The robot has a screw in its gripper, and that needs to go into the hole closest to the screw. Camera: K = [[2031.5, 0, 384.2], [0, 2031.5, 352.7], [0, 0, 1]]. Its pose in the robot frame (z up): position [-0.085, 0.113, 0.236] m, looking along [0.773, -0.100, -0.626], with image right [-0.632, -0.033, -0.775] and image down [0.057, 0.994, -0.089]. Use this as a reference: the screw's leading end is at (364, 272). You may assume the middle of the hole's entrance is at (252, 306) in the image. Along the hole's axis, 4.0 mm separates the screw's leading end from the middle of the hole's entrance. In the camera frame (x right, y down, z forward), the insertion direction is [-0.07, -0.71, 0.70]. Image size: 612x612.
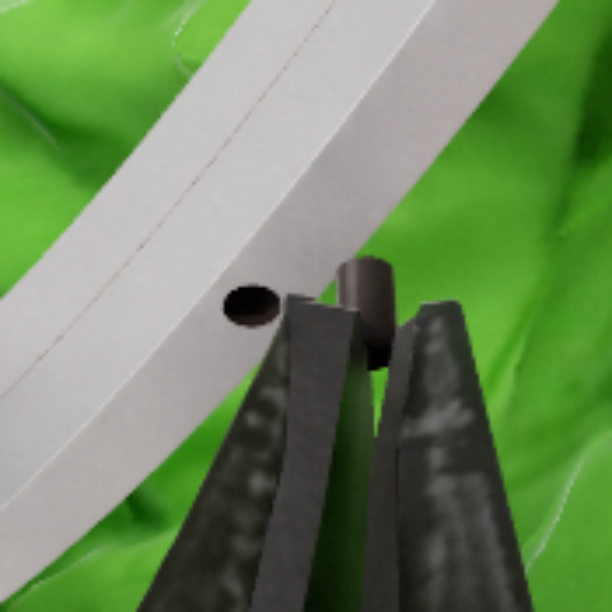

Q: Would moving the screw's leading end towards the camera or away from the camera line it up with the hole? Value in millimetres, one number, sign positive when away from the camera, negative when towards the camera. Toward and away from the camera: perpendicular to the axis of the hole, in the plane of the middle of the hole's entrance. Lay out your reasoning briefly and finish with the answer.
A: Leading end at (364, 272), hole at (252, 306)
Gap along the axis ≈ 4.0 mm
Pushed straight in, it lands at (361, 235)
Its miss has a component of 62.9 px towards the camera
Scale that way ≈ 9.88 px/mm
Offset = 62.9 / 9.88 = 6.4 mm
Answer: 6.4
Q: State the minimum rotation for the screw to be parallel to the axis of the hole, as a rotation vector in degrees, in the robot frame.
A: [7, 1, 11]
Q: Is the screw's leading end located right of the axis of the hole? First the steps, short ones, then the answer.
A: Leading end at (364, 272), hole at (252, 306)
Gap along the axis ≈ 4.0 mm
Pushed straight in, it lands at (361, 235)
Its miss has a component of 113.3 px right
Scale that way ≈ 13.46 px/mm
Offset = 113.3 / 13.46 = 8.4 mm
Answer: yes
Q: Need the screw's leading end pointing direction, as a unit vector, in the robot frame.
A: [0.39, -0.90, -0.21]
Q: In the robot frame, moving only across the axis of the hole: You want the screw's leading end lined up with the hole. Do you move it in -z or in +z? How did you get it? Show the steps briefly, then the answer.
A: Move right ≈ -8.4 mm, along [-0.61, -0.11, -0.79]
Move away from the camera ≈ 6.4 mm, along [0.57, 0.63, -0.53]
z: -8.4 × -0.79 + 6.4 × -0.53 = 3.2 mm
Answer: +z
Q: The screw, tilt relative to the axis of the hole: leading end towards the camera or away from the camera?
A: towards
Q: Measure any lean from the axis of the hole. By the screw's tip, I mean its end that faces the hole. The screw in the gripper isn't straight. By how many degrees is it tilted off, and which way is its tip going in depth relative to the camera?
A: 13°, tip toward the camera
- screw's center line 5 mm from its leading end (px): (368, 331)
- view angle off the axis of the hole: 44 deg
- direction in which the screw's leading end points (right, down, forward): [-0.06, -0.85, 0.53]
